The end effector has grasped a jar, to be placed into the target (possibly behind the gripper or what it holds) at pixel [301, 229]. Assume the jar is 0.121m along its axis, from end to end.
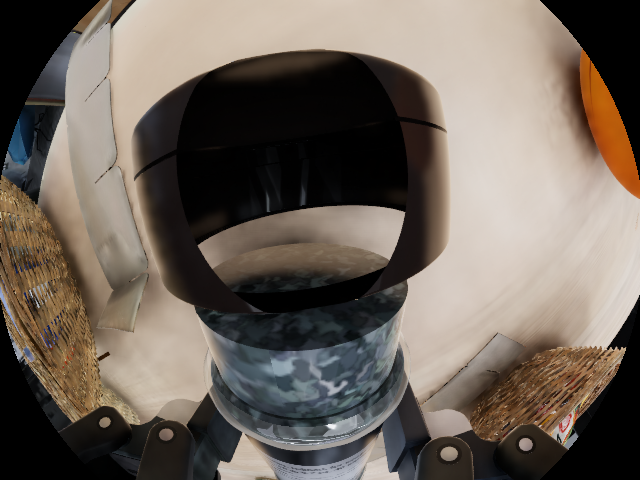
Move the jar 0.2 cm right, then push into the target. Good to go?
Not yet. Tilt the jar's tail end 6° right, pivoting on its leading end. Then make that move, and guide it straight in.

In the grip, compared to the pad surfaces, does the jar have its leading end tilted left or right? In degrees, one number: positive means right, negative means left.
0

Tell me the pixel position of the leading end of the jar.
(299, 275)

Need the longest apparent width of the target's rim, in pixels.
243 px

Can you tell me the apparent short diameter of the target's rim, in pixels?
77 px

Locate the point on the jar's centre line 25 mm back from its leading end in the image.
(307, 362)

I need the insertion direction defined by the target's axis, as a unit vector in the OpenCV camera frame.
[-0.13, -0.94, -0.31]

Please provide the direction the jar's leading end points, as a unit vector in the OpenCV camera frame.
[-0.03, -0.96, -0.29]

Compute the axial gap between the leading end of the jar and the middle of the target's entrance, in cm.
0.9 cm

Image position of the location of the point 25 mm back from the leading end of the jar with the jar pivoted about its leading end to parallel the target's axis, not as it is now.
(316, 360)

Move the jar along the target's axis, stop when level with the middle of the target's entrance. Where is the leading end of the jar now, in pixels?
(291, 230)

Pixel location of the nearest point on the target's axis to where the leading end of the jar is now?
(308, 274)
